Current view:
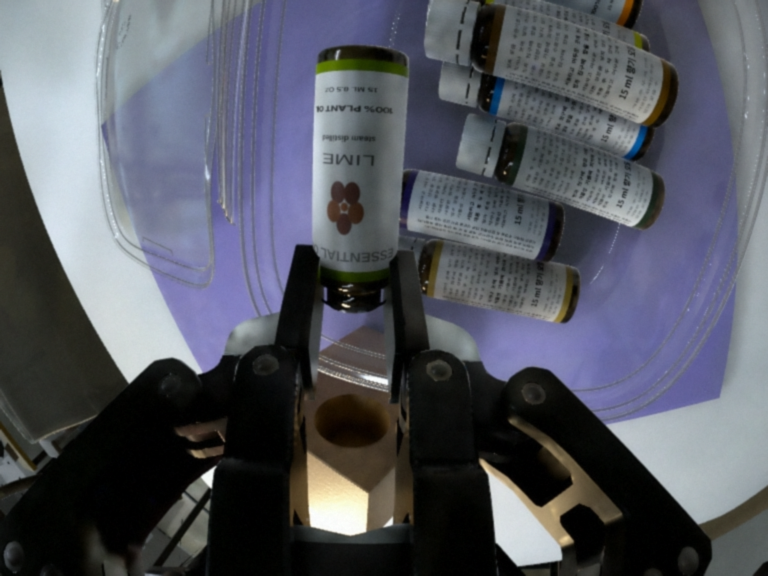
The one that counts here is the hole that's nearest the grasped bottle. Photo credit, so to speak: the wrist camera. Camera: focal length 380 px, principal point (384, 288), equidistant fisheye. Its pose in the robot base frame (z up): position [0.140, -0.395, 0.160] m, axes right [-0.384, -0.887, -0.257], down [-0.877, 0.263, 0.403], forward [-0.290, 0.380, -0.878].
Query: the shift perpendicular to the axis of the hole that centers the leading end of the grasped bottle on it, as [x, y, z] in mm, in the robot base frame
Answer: [-0.5, -1.0, 2.0]
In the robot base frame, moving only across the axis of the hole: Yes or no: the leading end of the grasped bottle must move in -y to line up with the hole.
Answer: yes
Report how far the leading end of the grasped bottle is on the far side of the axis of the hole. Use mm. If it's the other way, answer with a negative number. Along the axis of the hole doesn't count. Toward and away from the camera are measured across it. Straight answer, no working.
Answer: 2.3
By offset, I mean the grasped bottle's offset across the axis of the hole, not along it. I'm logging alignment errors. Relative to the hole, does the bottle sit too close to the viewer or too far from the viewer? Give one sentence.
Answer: It sits too far from the viewer.
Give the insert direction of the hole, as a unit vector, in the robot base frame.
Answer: [-0.89, 0.46, 0.00]
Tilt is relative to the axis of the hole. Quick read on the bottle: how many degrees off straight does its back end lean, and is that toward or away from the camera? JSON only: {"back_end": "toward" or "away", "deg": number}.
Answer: {"back_end": "away", "deg": 2}
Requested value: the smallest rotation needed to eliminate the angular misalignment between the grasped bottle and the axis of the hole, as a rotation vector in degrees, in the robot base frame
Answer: [-1, -2, -1]
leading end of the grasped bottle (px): (353, 301)
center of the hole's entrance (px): (352, 419)
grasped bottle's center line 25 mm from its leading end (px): (356, 218)
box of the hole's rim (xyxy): [314, 394, 389, 447]
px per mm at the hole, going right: 2.8
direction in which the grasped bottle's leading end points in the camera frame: [-0.05, 0.91, 0.40]
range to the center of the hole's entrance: 13.9 cm
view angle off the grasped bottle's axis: 64°
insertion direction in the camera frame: [-0.06, 0.90, 0.43]
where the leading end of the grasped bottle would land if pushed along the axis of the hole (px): (351, 414)
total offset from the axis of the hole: 2.3 mm
